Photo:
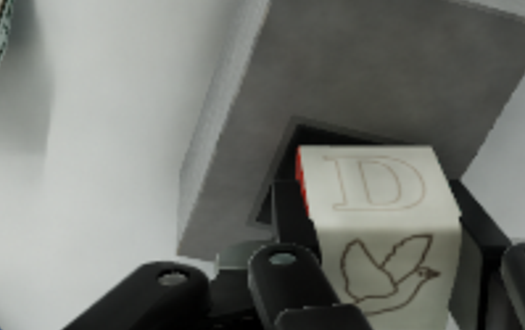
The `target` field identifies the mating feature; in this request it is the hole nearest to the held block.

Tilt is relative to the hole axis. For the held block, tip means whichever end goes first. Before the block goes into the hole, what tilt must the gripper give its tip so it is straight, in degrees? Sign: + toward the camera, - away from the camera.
+3.7°
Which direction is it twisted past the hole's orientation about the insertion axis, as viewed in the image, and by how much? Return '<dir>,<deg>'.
counterclockwise,16.9
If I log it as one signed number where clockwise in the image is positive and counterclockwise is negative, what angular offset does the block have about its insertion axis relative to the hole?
-16.9°
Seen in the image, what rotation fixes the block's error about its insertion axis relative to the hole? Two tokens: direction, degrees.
clockwise 16.9
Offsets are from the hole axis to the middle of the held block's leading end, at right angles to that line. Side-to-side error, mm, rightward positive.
4.5 mm
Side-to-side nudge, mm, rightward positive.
-4.5 mm
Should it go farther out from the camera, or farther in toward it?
Farther in toward the camera, 2.0 mm.
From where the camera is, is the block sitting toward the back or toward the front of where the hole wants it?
back
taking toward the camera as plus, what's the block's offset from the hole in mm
-2.0 mm
